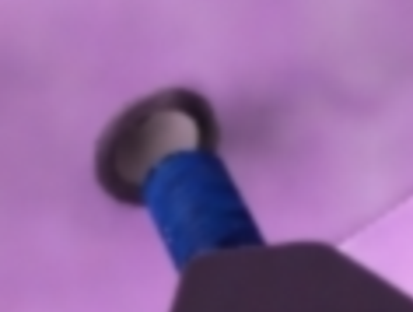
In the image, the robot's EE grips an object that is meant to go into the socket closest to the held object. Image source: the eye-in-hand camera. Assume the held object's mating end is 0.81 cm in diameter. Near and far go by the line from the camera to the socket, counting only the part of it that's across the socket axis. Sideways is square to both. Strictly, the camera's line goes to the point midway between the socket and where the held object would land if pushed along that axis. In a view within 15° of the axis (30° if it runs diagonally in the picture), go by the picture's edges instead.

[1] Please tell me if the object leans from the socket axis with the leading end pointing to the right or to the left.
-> Right

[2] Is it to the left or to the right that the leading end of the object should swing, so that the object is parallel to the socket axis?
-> Left

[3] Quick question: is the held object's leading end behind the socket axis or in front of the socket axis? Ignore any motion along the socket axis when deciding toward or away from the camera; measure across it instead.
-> In front

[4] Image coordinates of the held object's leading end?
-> (184, 181)

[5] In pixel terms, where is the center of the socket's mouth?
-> (158, 150)

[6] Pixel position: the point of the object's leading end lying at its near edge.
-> (163, 153)

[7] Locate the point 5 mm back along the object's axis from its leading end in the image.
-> (200, 213)

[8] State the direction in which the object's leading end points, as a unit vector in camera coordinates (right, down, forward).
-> [-0.38, -0.53, 0.75]

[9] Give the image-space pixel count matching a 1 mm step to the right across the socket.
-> 10.5

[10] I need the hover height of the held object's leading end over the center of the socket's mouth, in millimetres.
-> 8.5 mm

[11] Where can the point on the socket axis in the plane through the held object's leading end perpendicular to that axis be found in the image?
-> (192, 197)
